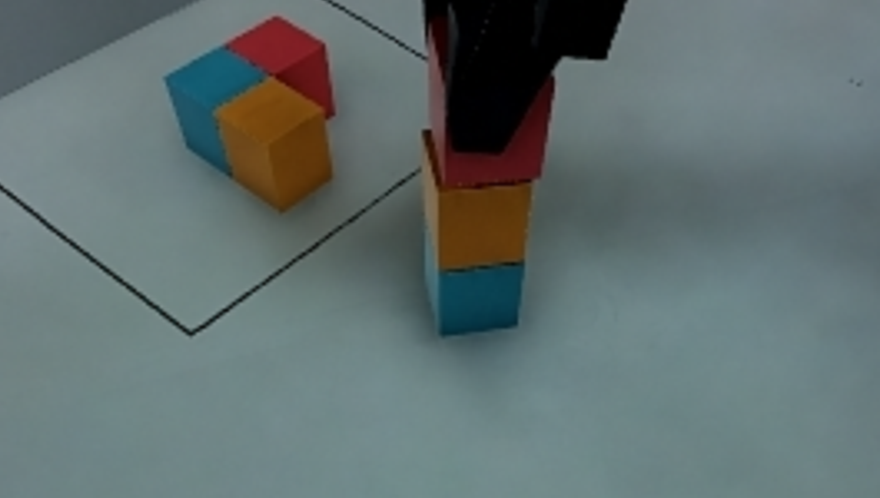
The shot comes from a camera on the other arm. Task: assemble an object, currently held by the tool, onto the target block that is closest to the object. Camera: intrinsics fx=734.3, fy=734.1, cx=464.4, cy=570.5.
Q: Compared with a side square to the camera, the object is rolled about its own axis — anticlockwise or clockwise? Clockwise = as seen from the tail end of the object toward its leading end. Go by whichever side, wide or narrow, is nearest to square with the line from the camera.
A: Anticlockwise

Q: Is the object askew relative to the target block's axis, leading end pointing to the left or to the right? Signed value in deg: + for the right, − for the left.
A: -1

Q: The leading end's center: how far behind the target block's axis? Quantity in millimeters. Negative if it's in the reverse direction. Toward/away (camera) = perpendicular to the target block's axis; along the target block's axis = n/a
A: +1
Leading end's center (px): (484, 148)
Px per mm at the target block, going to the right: 2.4
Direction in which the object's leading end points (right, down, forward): [-0.04, 0.37, 0.93]
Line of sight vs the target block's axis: 55°
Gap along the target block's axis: 3 mm
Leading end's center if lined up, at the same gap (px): (476, 149)
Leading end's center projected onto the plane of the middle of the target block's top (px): (483, 154)
